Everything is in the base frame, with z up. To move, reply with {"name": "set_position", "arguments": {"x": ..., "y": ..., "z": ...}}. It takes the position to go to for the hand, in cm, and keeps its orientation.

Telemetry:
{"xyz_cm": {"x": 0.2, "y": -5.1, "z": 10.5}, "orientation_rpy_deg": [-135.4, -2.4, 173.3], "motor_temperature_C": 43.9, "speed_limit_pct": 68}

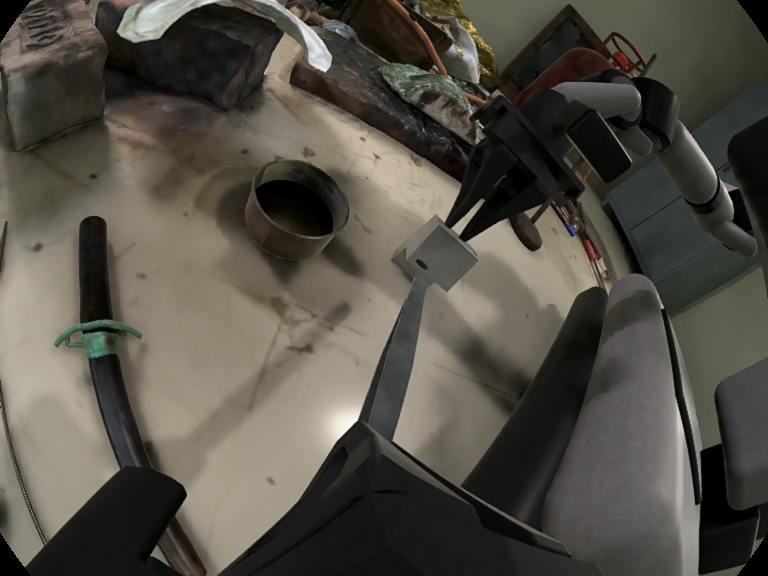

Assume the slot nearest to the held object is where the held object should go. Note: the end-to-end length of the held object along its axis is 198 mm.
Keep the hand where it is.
{"name": "set_position", "arguments": {"x": 0.2, "y": -5.1, "z": 10.5}}
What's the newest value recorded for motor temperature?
43.9 C
